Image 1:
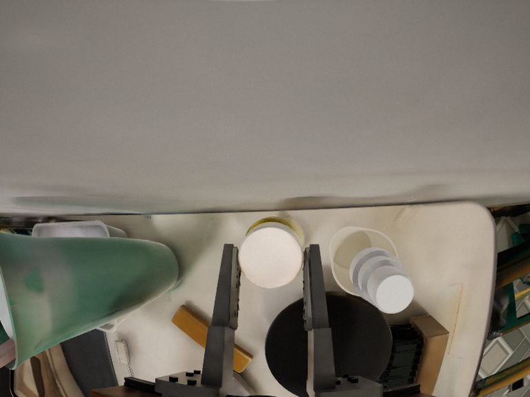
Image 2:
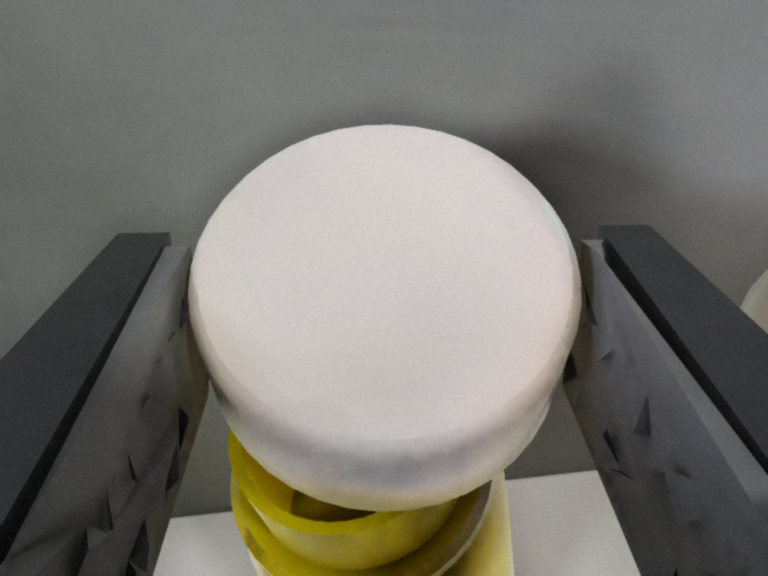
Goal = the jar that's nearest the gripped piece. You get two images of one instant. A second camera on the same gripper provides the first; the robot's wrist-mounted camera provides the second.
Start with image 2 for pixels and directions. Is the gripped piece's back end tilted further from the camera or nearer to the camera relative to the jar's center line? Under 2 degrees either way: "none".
Nearer
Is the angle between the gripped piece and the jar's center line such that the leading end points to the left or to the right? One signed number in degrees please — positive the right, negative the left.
-6.6
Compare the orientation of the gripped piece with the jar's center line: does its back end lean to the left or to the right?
Right
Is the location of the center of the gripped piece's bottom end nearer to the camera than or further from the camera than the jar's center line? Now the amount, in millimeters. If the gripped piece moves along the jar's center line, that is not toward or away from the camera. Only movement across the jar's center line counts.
3.8 mm nearer
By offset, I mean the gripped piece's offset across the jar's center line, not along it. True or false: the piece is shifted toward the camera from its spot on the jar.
True
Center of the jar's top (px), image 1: [265, 245]
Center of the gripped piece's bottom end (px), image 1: [272, 251]
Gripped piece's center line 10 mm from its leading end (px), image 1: [271, 256]
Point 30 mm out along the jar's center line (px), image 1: [250, 250]
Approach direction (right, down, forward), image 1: [0.23, 0.09, 0.97]
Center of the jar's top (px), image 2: [341, 420]
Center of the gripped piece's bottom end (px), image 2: [384, 346]
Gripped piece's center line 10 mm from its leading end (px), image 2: [384, 289]
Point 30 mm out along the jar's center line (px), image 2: [267, 244]
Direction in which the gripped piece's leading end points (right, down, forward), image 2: [0.00, 0.53, 0.85]
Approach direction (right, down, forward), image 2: [0.16, 0.61, 0.78]
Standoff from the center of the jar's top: 16.1 mm
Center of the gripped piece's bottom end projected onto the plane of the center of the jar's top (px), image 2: [408, 428]
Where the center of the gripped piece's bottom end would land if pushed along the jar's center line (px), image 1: [277, 248]
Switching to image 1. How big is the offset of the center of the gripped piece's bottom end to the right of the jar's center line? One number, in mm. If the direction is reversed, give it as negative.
7.4
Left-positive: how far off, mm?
-7.4 mm
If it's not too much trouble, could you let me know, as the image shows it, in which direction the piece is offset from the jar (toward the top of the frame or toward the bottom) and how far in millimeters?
Toward the bottom of the frame, 1.8 mm
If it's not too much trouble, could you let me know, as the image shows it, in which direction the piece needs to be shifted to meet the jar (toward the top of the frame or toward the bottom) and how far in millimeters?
Toward the top of the frame, 1.8 mm
